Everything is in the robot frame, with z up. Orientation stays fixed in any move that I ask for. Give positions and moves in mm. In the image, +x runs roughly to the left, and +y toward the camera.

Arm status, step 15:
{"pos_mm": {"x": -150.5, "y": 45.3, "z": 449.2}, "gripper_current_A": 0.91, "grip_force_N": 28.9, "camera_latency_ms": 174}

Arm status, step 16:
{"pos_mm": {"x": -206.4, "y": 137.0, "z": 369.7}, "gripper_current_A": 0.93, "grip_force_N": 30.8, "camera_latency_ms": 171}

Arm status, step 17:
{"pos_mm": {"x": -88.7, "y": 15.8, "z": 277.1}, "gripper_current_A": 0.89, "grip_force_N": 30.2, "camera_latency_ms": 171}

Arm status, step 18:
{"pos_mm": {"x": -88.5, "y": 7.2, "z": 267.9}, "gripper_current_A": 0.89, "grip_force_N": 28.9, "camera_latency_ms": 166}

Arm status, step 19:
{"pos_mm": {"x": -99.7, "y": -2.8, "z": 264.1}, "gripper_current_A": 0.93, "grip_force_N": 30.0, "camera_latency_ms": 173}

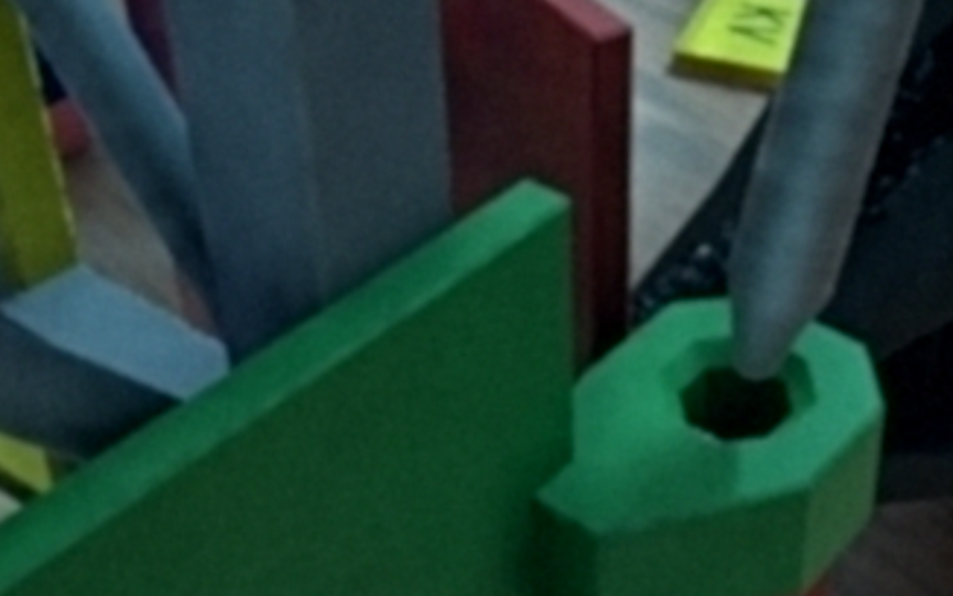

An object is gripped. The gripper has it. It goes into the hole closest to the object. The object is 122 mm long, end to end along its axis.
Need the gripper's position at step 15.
{"x": -150.5, "y": 45.3, "z": 449.2}

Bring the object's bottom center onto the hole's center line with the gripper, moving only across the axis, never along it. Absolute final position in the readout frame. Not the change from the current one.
{"x": -99.1, "y": -5.8, "z": 264.1}

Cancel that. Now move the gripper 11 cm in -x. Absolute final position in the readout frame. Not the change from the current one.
{"x": -209.7, "y": -2.8, "z": 264.1}
